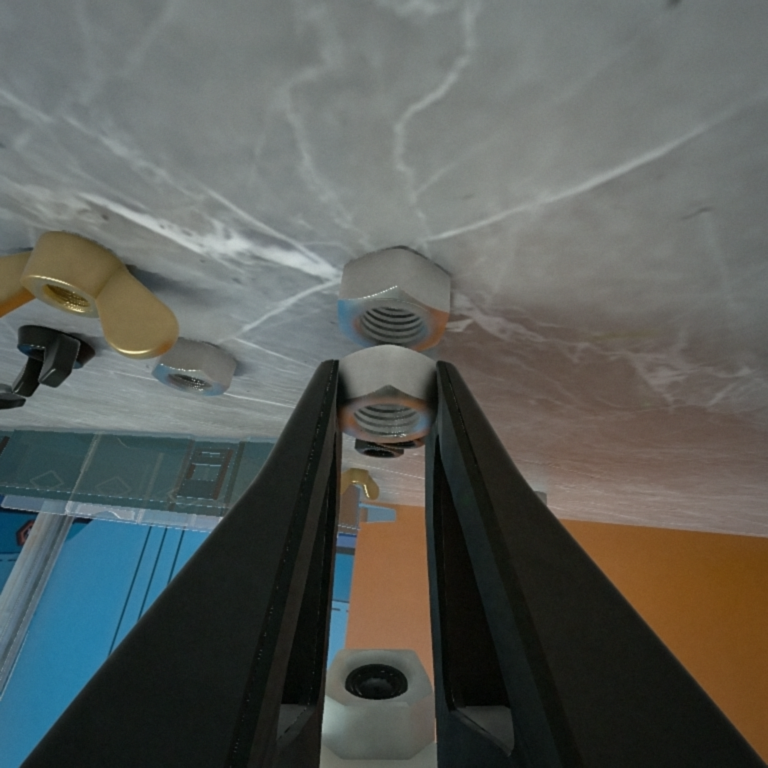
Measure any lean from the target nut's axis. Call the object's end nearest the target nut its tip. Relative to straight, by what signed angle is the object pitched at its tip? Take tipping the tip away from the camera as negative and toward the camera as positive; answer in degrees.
-9°
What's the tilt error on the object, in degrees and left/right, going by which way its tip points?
5° left
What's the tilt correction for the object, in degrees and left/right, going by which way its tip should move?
5° right
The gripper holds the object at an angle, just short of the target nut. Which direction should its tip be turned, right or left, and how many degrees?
Right, 5 degrees
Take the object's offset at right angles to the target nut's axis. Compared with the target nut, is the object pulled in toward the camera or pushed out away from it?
Pushed out
